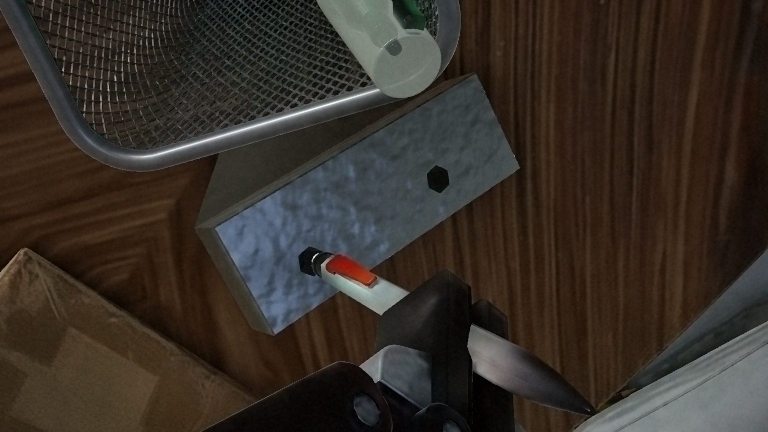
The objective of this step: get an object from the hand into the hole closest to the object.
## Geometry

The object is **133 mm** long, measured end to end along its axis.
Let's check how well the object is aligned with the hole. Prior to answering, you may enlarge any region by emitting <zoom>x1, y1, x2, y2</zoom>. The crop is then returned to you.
<zoom>250, 230, 370, 350</zoom>
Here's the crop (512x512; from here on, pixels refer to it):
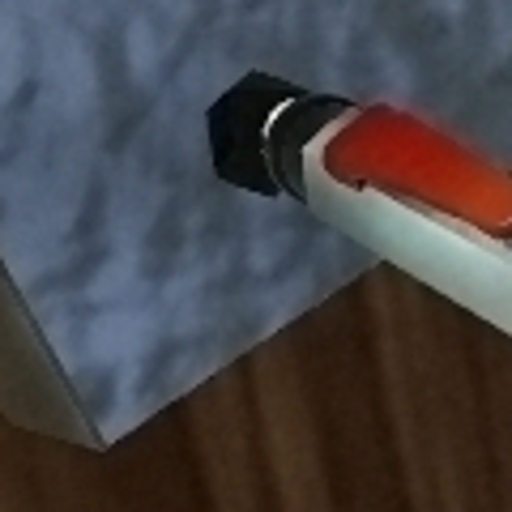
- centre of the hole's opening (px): [263, 133]
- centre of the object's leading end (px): [302, 139]
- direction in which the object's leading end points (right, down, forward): [-0.38, -0.12, 0.92]
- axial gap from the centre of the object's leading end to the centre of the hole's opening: 11 mm
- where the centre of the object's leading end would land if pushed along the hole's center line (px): [242, 134]
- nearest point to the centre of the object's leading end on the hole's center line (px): [324, 137]

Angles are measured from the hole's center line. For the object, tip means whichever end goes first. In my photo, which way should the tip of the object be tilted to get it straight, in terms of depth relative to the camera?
Toward the camera

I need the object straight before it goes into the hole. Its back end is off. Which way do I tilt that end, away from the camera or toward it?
Away from the camera.

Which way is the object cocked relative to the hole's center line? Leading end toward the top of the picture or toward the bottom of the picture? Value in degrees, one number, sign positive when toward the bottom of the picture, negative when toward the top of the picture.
-9

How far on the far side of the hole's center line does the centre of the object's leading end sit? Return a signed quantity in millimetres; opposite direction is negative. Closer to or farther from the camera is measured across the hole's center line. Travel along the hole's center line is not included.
-2

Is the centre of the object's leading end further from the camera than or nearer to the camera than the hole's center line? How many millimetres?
2 mm nearer
